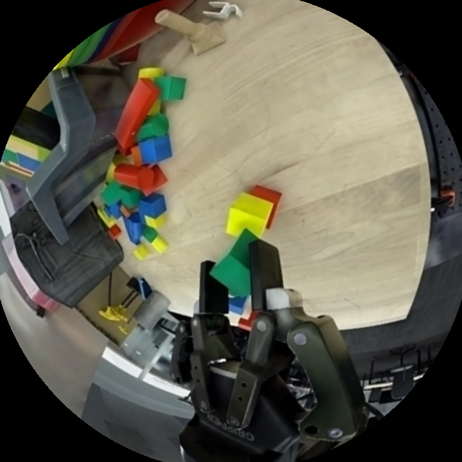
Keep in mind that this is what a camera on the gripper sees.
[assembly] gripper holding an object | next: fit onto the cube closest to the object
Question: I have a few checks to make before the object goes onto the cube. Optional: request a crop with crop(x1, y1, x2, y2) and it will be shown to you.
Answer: crop(200, 170, 340, 310)
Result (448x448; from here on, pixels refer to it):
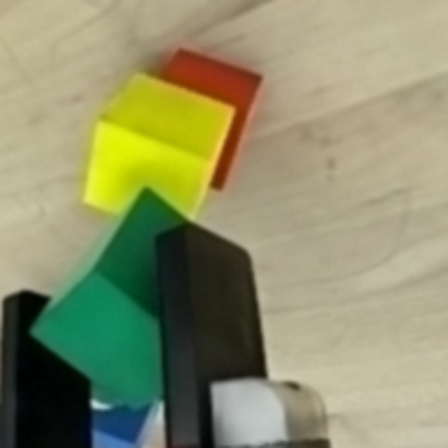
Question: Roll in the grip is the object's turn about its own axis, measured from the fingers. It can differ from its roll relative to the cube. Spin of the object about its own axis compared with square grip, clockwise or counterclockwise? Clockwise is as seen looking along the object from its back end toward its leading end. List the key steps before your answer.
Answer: Across its leading end, its midline runs from (112, 219) to (208, 296)
Square in the fingers, that would run from (124, 211) to (195, 303)
So it's rolled about 17° counterclockwise
=> counterclockwise
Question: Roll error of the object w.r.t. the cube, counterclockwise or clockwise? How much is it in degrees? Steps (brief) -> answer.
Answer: Across its leading end, its midline runs from (112, 219) to (208, 296)
Matched to the cube, that would run from (104, 235) to (220, 283)
So it's rolled about 22° clockwise
=> clockwise, 22°
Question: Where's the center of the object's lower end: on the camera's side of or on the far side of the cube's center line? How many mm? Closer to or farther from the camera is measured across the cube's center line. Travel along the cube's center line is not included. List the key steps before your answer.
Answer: Leading end at (161, 259), cube at (141, 184)
Gap along the axis ≈ 17.8 mm
Pushed straight on, it lands at (184, 213)
Its miss has a component of 5.0 px away from the camera
Scale that way ≈ 2.91 px/mm
Offset = 5.0 / 2.91 = 1.7 mm
=> far side, 1.7 mm
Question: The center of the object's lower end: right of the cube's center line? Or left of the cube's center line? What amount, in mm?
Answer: right, 13.2 mm
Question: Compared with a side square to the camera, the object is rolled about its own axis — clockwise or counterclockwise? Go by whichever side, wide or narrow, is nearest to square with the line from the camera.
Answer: clockwise
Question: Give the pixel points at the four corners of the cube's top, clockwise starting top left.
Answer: (95, 118), (211, 162), (182, 244), (82, 203)
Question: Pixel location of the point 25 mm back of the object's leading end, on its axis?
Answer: (123, 335)
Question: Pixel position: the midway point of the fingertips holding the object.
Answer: (116, 270)
